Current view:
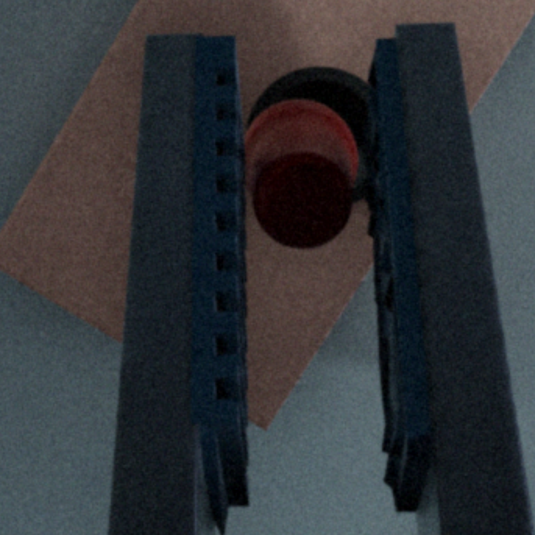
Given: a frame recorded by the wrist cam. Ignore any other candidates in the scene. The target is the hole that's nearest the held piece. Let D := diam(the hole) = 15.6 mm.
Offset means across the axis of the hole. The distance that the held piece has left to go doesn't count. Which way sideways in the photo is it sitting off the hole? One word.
left

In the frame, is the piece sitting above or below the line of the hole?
Below

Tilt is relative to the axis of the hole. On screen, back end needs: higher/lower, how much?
Lower, 2°
